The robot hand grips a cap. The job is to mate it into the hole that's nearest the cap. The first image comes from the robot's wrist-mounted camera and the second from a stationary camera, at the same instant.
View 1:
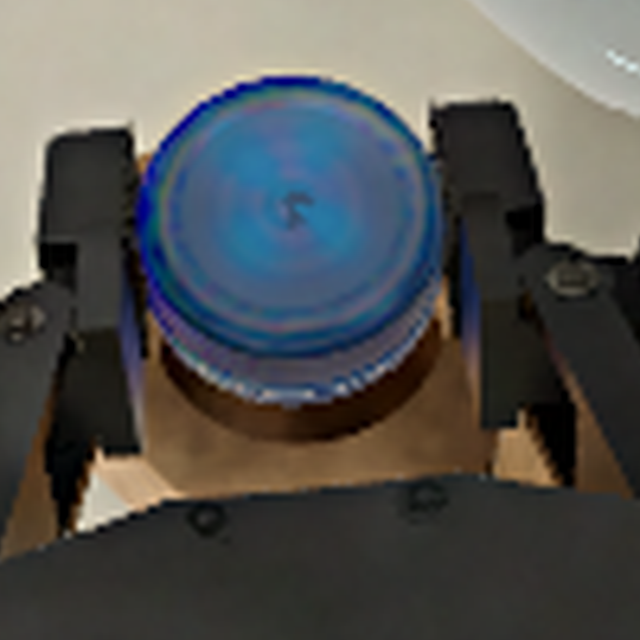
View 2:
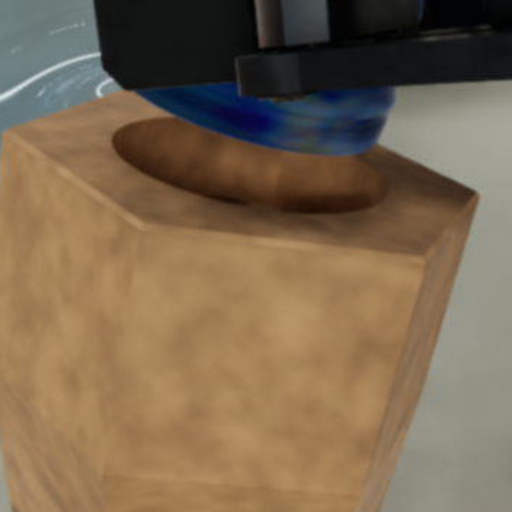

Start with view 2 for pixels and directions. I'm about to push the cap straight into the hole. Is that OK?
Not yet. Swing the cap's tail end 6° to the left and 2° further from the camera, pivoting on its leading end. Move the cap 1.8 mm to the right and 0.5 mm nearer to the camera. Then slide it straight in.
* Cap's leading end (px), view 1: (292, 266)
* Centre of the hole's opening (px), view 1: (299, 308)
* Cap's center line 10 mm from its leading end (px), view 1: (291, 232)
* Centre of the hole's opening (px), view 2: (250, 161)
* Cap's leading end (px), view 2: (247, 98)
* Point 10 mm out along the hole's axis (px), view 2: (267, 75)
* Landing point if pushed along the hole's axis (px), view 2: (236, 156)
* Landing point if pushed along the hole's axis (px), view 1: (294, 294)
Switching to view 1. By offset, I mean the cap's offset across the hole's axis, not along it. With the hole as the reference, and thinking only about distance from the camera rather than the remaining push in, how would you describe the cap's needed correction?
Closer to the camera
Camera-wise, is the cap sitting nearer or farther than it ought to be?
farther
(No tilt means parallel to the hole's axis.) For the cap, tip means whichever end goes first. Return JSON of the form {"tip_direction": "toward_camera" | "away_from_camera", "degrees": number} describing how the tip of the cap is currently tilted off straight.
{"tip_direction": "away_from_camera", "degrees": 6}
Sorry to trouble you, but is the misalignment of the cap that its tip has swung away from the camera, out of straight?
Yes
